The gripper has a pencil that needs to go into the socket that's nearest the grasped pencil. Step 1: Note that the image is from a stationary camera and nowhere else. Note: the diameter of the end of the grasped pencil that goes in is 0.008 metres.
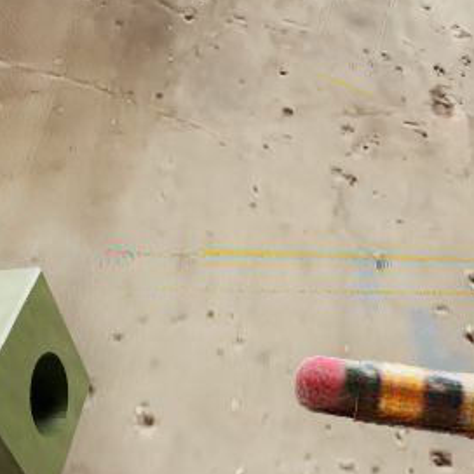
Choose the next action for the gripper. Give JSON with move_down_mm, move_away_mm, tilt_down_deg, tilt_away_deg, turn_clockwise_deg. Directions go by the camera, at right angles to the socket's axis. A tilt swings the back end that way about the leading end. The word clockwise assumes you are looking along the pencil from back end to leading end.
{"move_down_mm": -0.3, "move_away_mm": 0.4, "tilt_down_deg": -12, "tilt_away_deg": 0, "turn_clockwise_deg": 0}
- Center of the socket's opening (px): (50, 394)
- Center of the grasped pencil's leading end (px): (294, 381)
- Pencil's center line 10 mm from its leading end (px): (373, 392)
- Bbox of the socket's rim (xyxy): [29, 352, 68, 438]
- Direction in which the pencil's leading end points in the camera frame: [-0.98, -0.12, 0.16]
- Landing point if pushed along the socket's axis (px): (49, 396)
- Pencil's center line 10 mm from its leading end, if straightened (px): (373, 376)
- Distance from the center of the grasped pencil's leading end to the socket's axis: 0.5 mm
